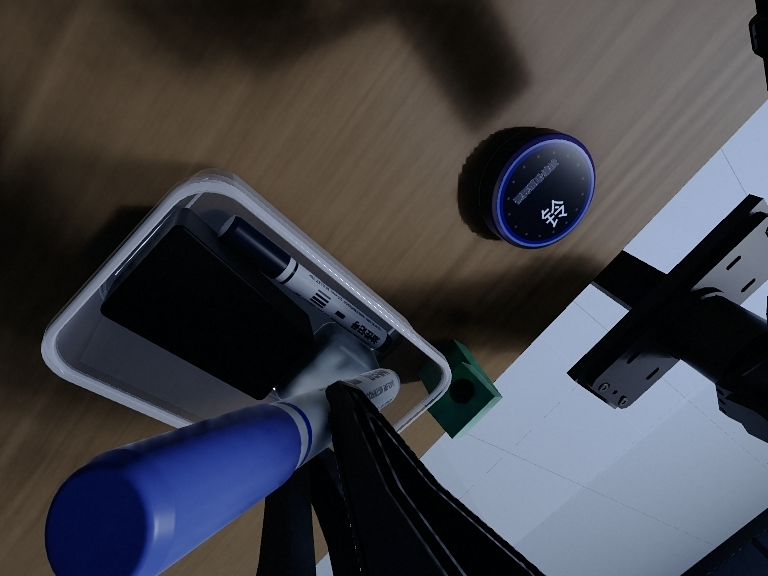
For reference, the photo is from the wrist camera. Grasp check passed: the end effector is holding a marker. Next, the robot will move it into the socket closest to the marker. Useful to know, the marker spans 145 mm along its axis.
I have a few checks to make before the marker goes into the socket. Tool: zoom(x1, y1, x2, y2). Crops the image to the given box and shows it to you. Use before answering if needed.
zoom(330, 270, 550, 490)
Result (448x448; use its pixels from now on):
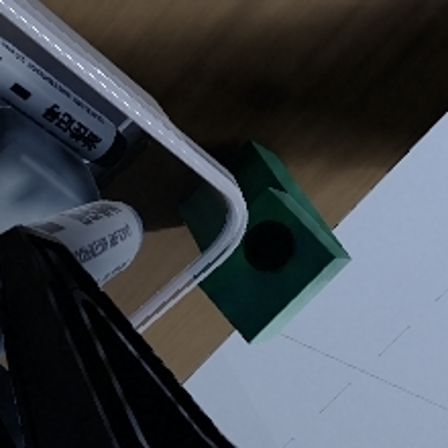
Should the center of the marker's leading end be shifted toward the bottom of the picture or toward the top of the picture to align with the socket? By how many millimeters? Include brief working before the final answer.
Leading end at [111, 234], socket at [268, 245]
Gap along the axis ≈ 117.9 mm
Pushed straight in, it lands at [258, 250]
Its miss has a component of 5.2 px toward the bottom of the picture
Scale that way ≈ 3.05 px/mm
Offset = 5.2 / 3.05 = 1.7 mm
Answer: 1.7 mm up
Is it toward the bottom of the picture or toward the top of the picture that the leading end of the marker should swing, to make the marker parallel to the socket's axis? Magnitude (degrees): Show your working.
Leading end at [111, 234]
20 mm back along its center line: [86, 247]
If it were straight, that would be at [69, 229]
The difference has a component of 15.5 px toward the bottom of the picture
At about 5.16 px/mm, that's 15.5 / 5.16 = 3.0 mm
Its rear end leans asin(3.0 / 20) = 9° that way, so its leading end points toward the top of the picture
Answer: 9° down
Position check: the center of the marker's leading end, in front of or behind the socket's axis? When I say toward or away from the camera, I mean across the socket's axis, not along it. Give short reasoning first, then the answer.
Leading end at [111, 234], socket at [268, 245]
Gap along the axis ≈ 117.9 mm
Pushed straight in, it lands at [258, 250]
Its miss has a component of 8.8 px away from the viewer
Scale that way ≈ 2.93 px/mm
Offset = 8.8 / 2.93 = 3.0 mm
Answer: Behind
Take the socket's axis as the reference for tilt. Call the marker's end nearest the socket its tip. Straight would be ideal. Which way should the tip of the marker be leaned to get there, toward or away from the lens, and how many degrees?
Toward the lens, 11°
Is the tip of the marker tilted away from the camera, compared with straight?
Yes
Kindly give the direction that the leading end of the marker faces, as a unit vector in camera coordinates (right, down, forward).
[0.25, 0.08, 0.96]
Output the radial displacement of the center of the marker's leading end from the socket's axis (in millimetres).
3.5
